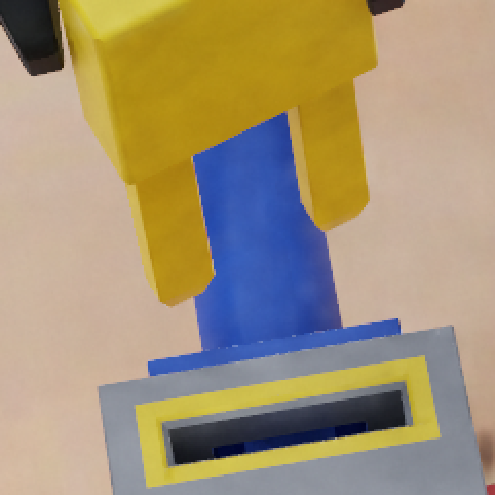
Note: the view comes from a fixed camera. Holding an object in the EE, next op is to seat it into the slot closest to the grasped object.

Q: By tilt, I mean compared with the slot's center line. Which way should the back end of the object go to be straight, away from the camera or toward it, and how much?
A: Away from the camera, 7.1 degrees.
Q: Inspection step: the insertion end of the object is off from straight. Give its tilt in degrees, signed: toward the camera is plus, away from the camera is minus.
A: -7.1°
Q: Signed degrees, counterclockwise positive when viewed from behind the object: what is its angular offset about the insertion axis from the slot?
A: +18.8
